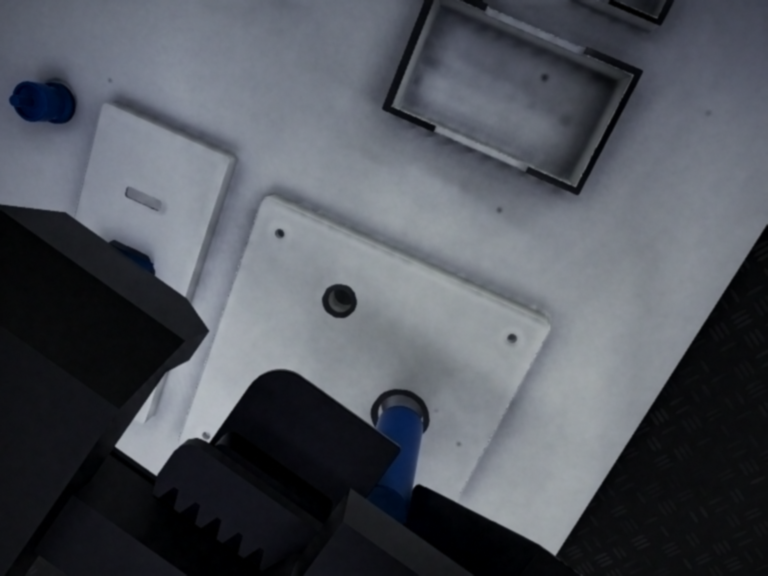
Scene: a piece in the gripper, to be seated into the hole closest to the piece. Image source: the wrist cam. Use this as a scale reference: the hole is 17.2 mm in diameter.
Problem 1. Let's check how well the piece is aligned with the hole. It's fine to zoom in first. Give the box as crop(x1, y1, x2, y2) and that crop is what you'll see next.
crop(320, 340, 530, 550)
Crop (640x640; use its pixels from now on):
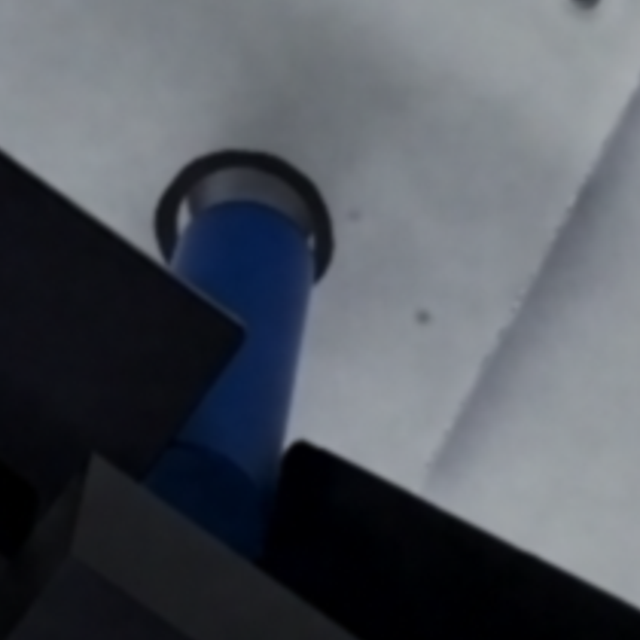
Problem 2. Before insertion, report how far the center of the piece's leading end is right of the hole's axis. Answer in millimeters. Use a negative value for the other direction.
1.0
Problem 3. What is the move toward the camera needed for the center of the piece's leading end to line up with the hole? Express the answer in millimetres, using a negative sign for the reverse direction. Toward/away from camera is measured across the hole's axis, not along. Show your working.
Leading end at x=245, y=262, hole at x=245, y=231
Gap along the axis ≈ 12.6 mm
Pushed straight in, it lands at x=258, y=212
Its miss has a component of 21.6 px toward the camera
Scale that way ≈ 7.31 px/mm
Offset = 21.6 / 7.31 = 3.0 mm
Final answer: -3.0
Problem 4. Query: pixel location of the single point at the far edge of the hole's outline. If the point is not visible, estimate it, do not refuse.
x=228, y=291
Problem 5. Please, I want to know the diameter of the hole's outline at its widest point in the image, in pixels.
140 px
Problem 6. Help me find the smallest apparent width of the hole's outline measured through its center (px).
123 px
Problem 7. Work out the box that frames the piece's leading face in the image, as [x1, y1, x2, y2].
[176, 198, 314, 325]
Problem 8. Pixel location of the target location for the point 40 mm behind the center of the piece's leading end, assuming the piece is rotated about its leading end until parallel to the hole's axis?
x=189, y=466
